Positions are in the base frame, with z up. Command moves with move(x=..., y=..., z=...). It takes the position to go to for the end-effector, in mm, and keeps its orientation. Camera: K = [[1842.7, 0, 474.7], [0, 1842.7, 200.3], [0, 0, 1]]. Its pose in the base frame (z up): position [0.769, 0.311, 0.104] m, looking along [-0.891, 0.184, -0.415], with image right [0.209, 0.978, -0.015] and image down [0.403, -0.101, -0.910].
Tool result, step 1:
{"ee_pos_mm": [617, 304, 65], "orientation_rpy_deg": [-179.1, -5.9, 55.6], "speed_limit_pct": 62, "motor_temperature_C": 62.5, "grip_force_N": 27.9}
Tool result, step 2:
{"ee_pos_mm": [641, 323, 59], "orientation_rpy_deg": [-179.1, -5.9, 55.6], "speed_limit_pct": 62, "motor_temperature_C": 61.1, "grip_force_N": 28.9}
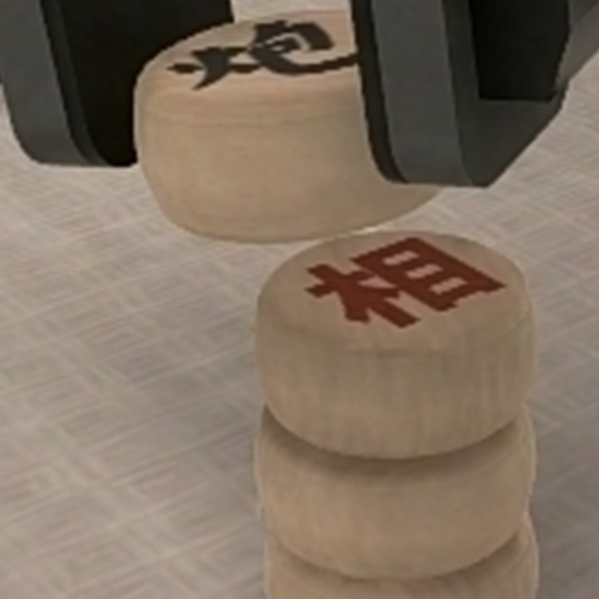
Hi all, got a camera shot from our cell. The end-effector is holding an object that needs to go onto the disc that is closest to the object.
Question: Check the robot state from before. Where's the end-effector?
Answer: [641, 323, 59]

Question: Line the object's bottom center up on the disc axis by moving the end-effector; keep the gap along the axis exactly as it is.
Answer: move(x=630, y=331, z=59)

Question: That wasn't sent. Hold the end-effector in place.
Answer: move(x=641, y=323, z=59)

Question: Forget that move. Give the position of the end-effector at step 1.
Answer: [617, 304, 65]
